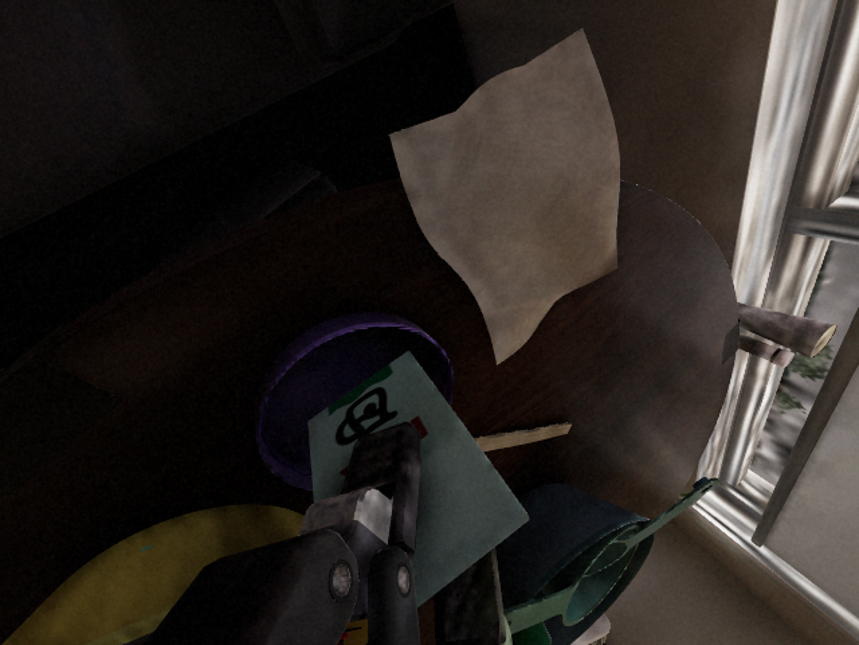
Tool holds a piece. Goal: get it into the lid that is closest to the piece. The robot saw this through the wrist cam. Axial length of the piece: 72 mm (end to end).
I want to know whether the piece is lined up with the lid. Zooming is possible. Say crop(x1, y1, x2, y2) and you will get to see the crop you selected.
crop(170, 245, 570, 645)
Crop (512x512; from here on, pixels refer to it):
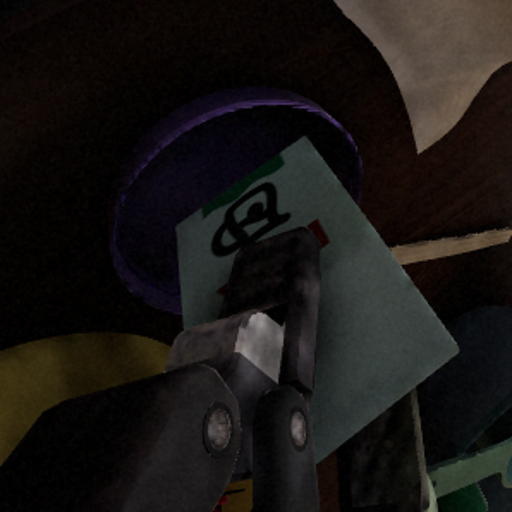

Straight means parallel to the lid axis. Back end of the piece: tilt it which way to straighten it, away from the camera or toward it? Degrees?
Away from the camera, 8.8°

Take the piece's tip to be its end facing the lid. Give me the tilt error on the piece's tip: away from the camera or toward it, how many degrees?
Away from the camera, 8.8°

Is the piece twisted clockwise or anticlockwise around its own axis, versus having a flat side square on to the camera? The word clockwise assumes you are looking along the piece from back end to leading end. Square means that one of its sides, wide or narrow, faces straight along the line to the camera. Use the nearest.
anticlockwise

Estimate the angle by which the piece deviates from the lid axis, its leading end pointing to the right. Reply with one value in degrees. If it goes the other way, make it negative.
4.6

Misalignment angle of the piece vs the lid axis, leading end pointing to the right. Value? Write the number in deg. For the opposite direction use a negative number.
4.6

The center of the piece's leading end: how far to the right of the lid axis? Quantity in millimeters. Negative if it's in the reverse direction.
7.4

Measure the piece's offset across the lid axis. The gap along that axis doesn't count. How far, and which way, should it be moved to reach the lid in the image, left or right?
7.4 mm left

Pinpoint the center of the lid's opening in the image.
[252, 217]

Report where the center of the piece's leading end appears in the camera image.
[281, 226]

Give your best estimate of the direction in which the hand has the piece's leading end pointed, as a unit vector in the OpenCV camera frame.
[-0.34, -0.33, 0.88]

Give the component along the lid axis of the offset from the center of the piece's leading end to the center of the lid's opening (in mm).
10.3

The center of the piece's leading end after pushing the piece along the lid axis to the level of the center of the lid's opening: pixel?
[271, 208]
